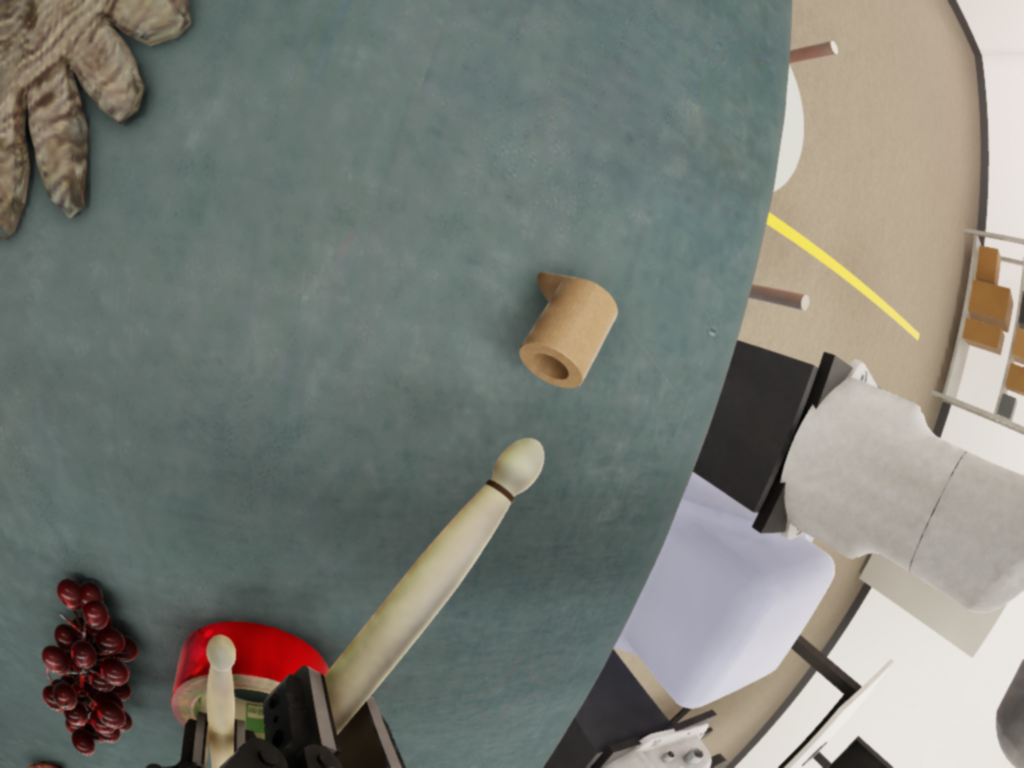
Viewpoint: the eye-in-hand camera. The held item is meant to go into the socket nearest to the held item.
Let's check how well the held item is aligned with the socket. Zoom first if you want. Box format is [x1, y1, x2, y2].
[350, 250, 690, 590]
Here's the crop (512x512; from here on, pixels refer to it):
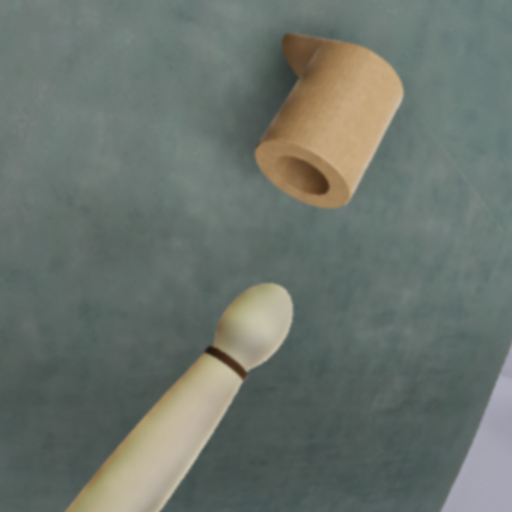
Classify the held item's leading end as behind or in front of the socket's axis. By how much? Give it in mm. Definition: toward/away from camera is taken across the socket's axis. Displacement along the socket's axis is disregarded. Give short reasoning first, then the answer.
Leading end at (282, 288), socket at (301, 175)
Gap along the axis ≈ 33.5 mm
Pushed straight in, it lands at (342, 178)
Its miss has a component of 17.6 px toward the viewer
Scale that way ≈ 1.8 px/mm
Offset = 17.6 / 1.8 = 9.8 mm
So: In front, 9.8 mm
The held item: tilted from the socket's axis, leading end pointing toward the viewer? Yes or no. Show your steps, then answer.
If it were straight, the held item would be seen about 72° from end-on
It's seen about 73° from end-on
Its back end leans 73 - 72 = 1° away from the viewer, so its leading end points toward the viewer
So: Yes
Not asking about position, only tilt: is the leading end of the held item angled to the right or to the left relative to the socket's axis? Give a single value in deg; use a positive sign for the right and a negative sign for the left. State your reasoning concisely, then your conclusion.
Leading end at (282, 288)
50 mm back along its center line: (152, 460)
If it were straight, that would be at (174, 475)
The difference has a component of 26.6 px to the left
At about 4.56 px/mm, that's 26.6 / 4.56 = 5.8 mm
Its back end leans asin(5.8 / 50) = 7° that way, so its leading end points to the right
So: 7
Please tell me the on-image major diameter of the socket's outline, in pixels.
61 px
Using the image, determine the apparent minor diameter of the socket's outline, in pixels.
28 px
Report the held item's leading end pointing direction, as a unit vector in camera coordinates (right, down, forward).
[0.58, -0.73, 0.36]
